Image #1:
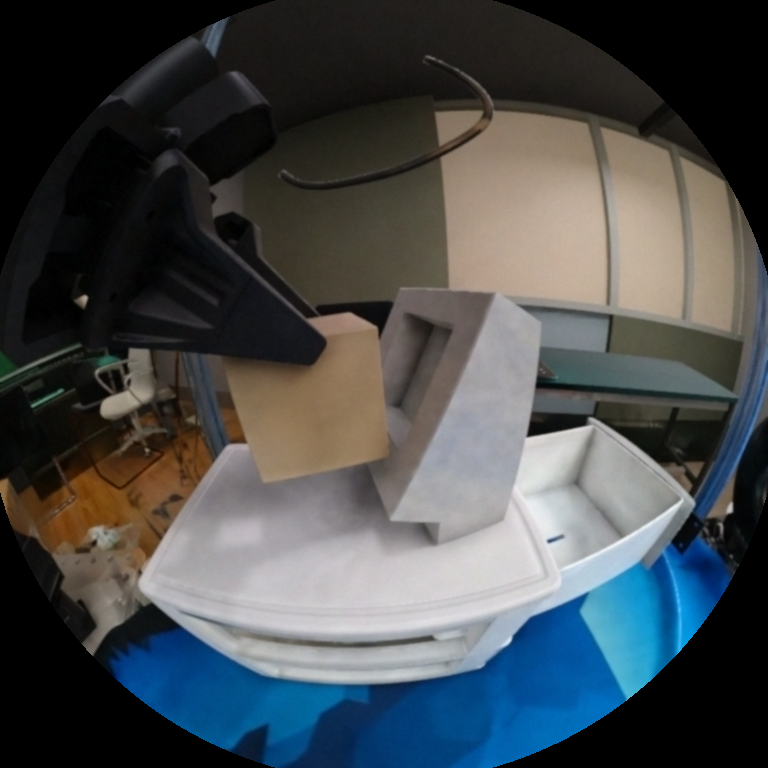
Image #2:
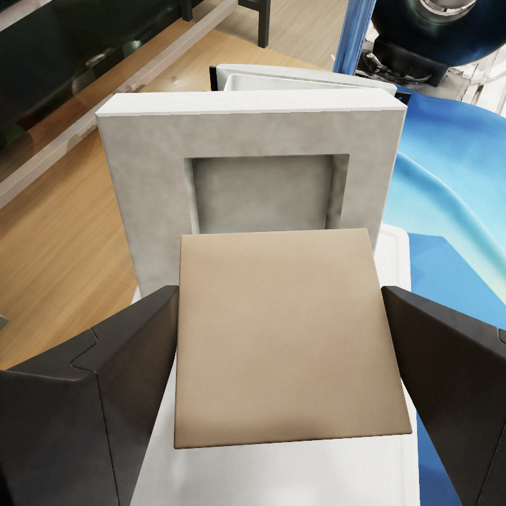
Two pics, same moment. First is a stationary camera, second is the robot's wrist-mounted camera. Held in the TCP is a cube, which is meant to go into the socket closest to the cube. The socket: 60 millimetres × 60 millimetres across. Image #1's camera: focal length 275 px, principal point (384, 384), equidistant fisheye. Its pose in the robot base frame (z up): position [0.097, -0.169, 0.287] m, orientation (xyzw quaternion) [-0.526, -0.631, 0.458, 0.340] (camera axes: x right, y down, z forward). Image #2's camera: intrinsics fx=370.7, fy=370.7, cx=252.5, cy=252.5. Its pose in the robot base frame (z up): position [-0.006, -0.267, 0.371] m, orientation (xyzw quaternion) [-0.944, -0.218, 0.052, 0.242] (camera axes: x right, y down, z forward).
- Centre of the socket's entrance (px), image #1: (403, 370)
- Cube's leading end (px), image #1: (367, 376)
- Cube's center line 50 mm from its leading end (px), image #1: (268, 395)
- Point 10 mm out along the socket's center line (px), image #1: (385, 364)
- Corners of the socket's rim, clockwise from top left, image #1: (405, 311), (455, 324), (399, 451), (369, 400)
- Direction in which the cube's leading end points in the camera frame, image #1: [0.95, -0.19, 0.24]
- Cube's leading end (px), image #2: (268, 268)
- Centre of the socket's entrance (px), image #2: (266, 226)
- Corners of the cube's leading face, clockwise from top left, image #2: (180, 234), (367, 227), (328, 292), (199, 298)
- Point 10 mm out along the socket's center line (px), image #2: (268, 240)
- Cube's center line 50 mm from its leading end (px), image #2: (280, 410)
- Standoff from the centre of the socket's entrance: 17 mm
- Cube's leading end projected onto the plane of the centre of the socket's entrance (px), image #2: (265, 243)
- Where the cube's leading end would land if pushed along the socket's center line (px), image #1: (397, 385)
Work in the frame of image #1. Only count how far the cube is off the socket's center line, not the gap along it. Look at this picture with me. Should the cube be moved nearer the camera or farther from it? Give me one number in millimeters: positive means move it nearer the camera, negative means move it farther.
+2 mm
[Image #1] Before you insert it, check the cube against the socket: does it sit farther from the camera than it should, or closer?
Farther
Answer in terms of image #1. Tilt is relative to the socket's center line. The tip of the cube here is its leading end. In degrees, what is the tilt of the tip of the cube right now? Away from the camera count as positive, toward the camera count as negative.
-5°
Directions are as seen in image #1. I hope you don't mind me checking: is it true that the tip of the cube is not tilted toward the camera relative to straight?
No
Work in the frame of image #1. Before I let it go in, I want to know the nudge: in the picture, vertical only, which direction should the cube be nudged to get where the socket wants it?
Up
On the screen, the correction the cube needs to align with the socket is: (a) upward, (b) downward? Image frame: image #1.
(a) upward
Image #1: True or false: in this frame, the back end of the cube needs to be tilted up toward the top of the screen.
True
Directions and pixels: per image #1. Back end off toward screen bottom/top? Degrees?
Toward screen bottom, 27°
